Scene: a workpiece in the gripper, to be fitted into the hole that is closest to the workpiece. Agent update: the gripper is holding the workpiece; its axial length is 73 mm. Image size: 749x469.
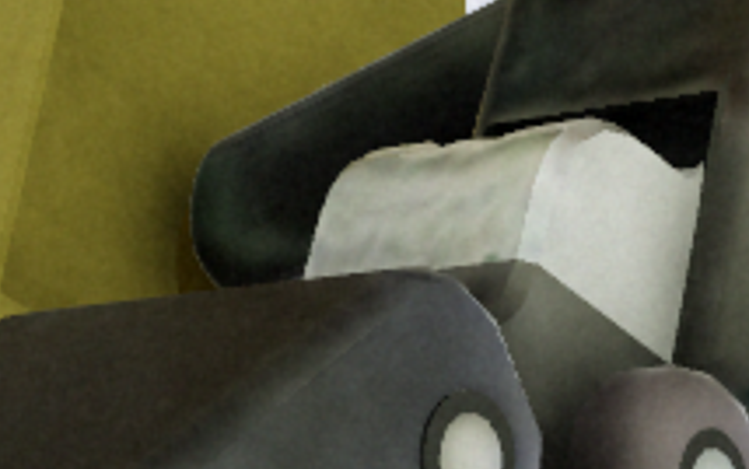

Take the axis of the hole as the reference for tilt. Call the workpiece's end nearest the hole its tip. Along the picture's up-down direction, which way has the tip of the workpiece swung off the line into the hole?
Upward

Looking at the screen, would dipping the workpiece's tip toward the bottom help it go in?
Yes

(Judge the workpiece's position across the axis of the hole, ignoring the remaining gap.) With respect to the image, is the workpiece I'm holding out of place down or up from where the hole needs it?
up
